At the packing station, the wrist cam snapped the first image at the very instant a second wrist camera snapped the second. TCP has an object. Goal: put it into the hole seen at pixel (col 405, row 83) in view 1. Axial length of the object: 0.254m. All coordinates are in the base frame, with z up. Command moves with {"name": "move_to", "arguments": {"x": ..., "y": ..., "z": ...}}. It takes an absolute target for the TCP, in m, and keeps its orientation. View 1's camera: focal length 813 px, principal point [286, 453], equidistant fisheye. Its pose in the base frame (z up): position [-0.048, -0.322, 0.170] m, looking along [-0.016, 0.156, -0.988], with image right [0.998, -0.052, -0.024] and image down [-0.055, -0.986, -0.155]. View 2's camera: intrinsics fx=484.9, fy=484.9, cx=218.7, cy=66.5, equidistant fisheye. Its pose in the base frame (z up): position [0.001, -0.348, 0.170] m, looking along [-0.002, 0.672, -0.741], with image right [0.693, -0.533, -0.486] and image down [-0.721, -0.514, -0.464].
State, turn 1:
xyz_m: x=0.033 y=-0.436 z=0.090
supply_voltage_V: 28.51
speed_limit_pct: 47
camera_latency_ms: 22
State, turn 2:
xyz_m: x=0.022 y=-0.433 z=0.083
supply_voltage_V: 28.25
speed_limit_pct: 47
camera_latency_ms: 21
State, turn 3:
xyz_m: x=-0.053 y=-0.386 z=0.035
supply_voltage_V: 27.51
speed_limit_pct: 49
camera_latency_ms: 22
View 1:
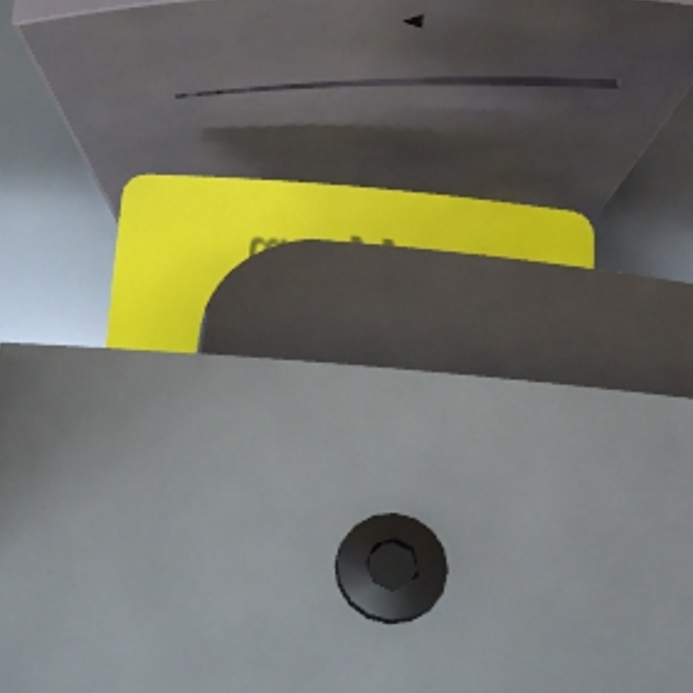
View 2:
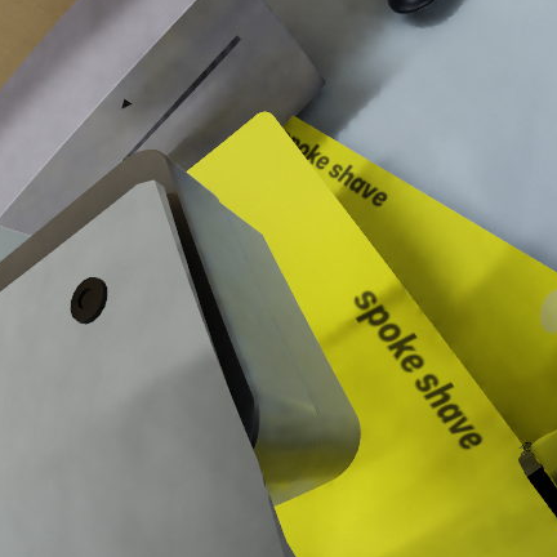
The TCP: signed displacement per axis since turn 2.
x=-0.075 y=0.047 z=-0.048
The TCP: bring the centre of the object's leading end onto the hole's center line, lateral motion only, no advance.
{"name": "move_to", "arguments": {"x": -0.044, "y": -0.386, "z": 0.035}}
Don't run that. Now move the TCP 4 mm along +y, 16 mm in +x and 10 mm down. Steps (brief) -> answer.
Now at x=-0.053 y=-0.386 z=0.035
Move by x=0.016 y=0.004 z=-0.010
x: -0.053 + 0.016 = -0.037
y: -0.386 + 0.004 = -0.382
z: 0.035 - 0.010 = 0.025
=> {"name": "move_to", "arguments": {"x": -0.037, "y": -0.382, "z": 0.025}}
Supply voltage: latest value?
27.51 V
